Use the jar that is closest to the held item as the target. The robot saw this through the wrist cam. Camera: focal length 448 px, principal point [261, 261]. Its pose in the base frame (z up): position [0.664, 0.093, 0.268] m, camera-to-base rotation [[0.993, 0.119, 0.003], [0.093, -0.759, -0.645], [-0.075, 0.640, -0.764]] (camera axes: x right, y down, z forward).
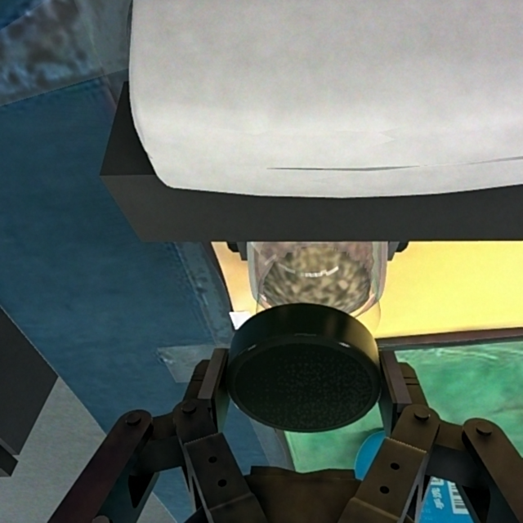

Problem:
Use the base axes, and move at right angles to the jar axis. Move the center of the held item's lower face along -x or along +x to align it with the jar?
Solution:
+x
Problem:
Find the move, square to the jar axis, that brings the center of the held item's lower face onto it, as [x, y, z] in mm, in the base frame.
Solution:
[6.7, 1.5, 0.0]
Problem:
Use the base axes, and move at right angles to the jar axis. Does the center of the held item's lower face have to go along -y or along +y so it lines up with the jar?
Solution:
+y
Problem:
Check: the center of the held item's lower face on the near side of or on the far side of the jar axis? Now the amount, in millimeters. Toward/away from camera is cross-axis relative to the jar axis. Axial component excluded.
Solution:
0.4 mm to the far side
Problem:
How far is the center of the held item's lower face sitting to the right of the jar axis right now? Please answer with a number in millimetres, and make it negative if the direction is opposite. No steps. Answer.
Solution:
-6.9
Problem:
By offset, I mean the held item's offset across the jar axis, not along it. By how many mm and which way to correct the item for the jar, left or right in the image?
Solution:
6.9 mm right
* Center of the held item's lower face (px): [302, 356]
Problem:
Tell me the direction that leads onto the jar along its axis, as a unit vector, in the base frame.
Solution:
[0.00, 0.00, -1.00]
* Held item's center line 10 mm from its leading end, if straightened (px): [302, 374]
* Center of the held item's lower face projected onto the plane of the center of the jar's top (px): [303, 302]
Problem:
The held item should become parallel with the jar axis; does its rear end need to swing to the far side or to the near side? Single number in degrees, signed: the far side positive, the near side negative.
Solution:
3
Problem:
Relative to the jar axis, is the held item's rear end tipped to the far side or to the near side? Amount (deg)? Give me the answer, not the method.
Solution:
3° to the near side
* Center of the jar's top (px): [316, 301]
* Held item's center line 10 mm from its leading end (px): [302, 374]
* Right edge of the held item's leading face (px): [377, 356]
